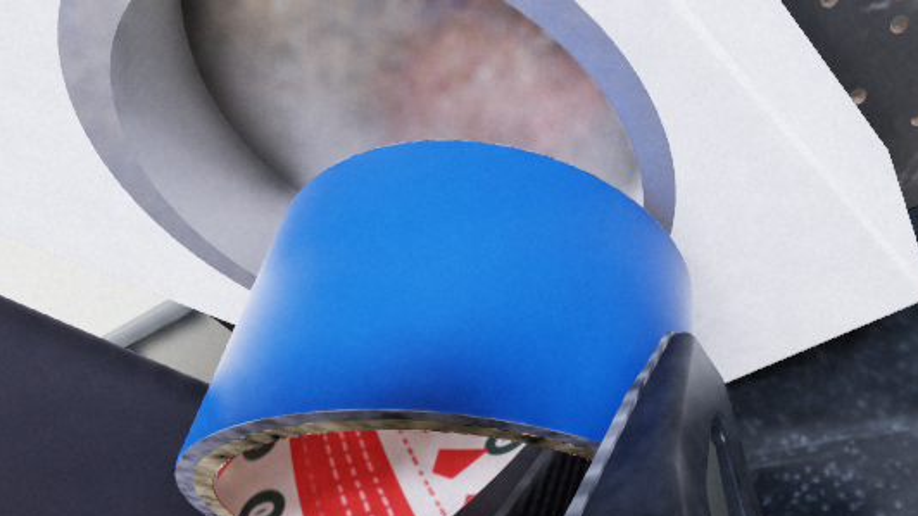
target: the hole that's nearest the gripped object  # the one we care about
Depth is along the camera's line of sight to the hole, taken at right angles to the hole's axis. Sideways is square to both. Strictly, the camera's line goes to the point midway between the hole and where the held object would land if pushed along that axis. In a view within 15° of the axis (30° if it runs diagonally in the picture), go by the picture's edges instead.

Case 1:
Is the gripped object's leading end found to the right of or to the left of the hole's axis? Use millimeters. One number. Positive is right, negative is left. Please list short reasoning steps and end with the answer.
Leading end at (497, 305), hole at (405, 204)
Gap along the axis ≈ 2.2 mm
Pushed straight in, it lands at (498, 297)
Its miss has a component of 108.9 px right
Scale that way ≈ 5.34 px/mm
Offset = 108.9 / 5.34 = 20.4 mm
So: 20.4

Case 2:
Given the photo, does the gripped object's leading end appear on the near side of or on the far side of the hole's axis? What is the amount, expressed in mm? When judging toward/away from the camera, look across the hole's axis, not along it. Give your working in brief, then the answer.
Leading end at (497, 305), hole at (405, 204)
Gap along the axis ≈ 2.2 mm
Pushed straight in, it lands at (498, 297)
Its miss has a component of 67.2 px to the far side
Scale that way ≈ 3.28 px/mm
Offset = 67.2 / 3.28 = 20.5 mm
So: far side, 20.5 mm

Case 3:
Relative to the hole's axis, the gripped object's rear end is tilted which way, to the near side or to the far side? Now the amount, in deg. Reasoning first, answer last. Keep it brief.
If it were straight, the gripped object would be seen about 54° from end-on
It's seen about 53° from end-on
Its rear end leans 54 - 53 = 1° to the near side, so its leading end points to the far side
So: near side, 1 degree
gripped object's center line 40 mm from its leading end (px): (469, 482)
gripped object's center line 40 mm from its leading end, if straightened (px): (469, 483)
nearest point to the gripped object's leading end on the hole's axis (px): (403, 213)
